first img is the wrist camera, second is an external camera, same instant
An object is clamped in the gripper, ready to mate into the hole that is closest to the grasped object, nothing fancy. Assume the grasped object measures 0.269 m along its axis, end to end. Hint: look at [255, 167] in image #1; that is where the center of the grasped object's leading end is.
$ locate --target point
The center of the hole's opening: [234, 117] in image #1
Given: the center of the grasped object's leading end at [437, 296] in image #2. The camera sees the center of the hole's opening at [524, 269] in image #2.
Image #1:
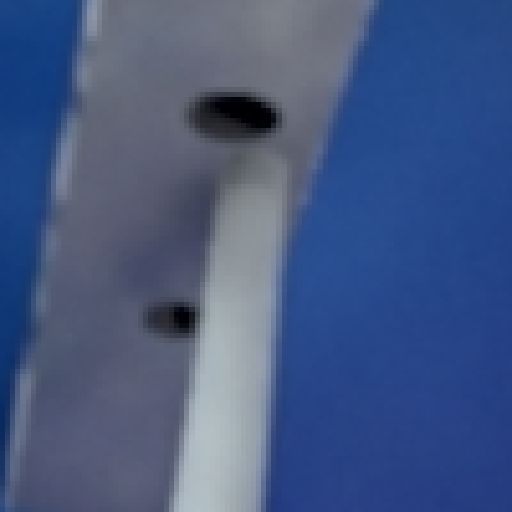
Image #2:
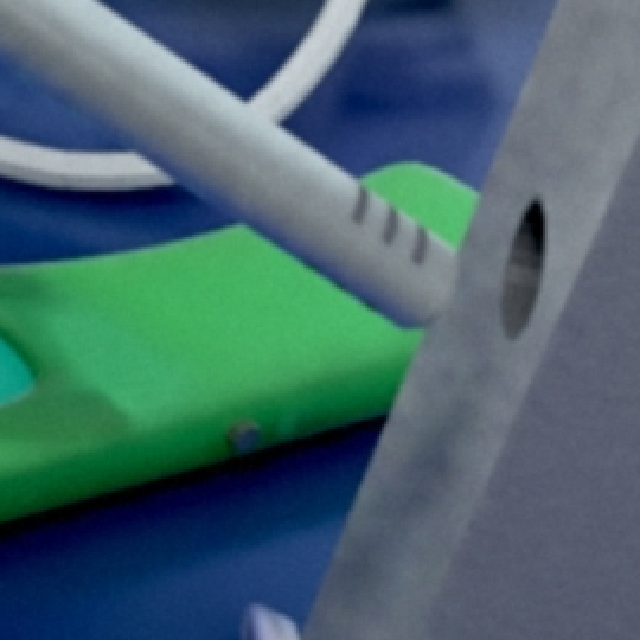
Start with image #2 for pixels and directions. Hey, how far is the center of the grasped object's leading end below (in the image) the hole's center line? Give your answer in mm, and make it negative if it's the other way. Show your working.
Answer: Leading end at [437, 296], hole at [524, 269]
Gap along the axis ≈ 6.1 mm
Pushed straight in, it lands at [520, 313]
Its miss has a component of 43.5 px down in the image
Scale that way ≈ 13.83 px/mm
Offset = 43.5 / 13.83 = 3.1 mm
So: 3.1
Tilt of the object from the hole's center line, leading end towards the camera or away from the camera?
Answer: away
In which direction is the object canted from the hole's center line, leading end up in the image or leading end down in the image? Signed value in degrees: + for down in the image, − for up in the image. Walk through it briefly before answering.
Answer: Leading end at [437, 296]
30 mm back along its center line: [83, 67]
If it were straight, that would be at [1, 211]
The difference has a component of 155.8 px up in the image
At about 15.07 px/mm, that's 155.8 / 15.07 = 10.3 mm
Its back end leans asin(10.3 / 30) = 20° that way, so its leading end points down in the image
So: 20
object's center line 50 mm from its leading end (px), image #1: [243, 404]
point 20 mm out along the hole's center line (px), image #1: [225, 249]
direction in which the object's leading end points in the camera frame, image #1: [0.02, -0.45, 0.89]
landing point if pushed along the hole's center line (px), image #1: [258, 128]
